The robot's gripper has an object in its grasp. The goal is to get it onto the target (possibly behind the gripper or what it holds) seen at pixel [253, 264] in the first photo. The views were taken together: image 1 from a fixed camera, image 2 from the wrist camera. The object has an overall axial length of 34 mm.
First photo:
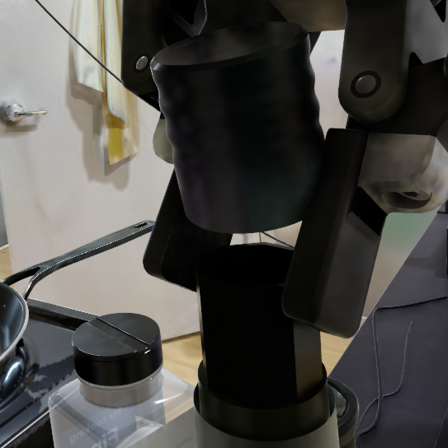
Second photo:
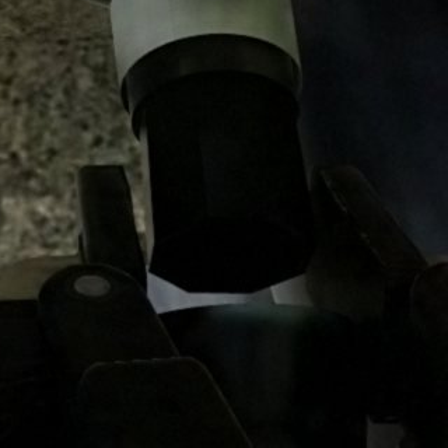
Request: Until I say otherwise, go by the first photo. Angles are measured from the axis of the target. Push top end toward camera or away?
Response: away
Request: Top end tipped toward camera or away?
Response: toward
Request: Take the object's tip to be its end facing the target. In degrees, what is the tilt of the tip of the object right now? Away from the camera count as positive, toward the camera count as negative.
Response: +9°
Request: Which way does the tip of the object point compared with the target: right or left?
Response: Right
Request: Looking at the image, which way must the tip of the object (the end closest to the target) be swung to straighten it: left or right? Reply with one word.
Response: left
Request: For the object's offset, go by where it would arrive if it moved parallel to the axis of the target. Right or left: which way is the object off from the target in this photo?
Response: It's off to the right.
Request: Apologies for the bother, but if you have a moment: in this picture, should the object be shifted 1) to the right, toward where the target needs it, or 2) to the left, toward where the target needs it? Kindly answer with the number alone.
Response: 2
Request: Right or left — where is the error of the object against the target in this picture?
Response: Right
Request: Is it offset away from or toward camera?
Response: Away
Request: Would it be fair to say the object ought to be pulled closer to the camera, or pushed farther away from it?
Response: pulled
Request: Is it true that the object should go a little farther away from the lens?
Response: No
